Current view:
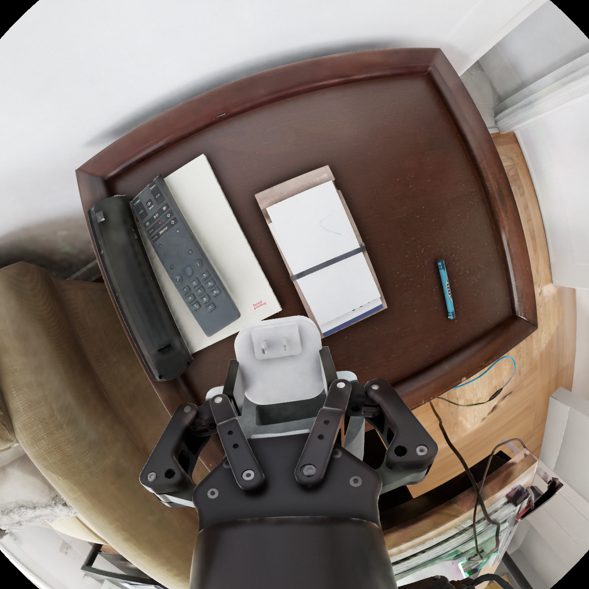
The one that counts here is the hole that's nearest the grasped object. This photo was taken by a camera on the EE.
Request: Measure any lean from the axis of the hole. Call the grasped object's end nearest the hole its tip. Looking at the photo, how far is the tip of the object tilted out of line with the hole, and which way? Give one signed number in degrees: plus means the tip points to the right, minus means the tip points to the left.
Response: -3°

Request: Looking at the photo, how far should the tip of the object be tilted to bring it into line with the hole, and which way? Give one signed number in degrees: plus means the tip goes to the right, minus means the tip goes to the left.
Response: 3°

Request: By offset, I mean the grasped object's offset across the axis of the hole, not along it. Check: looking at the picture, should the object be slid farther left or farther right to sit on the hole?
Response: Farther right

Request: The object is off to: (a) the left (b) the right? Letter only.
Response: a

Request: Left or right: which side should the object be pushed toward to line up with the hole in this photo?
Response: right

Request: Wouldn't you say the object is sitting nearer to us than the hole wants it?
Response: No

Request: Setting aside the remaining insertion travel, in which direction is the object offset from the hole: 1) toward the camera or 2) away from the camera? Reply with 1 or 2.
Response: 2

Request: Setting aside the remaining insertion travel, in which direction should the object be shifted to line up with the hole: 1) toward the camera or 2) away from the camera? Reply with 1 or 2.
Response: 1

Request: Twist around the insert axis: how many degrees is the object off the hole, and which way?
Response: 2°, clockwise

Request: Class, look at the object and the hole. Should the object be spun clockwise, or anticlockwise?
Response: anticlockwise

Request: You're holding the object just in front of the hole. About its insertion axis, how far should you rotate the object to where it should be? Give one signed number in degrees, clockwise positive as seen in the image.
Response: -2°

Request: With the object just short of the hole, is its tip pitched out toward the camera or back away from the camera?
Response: Out toward the camera

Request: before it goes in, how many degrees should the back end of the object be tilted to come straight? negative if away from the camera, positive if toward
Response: +14°
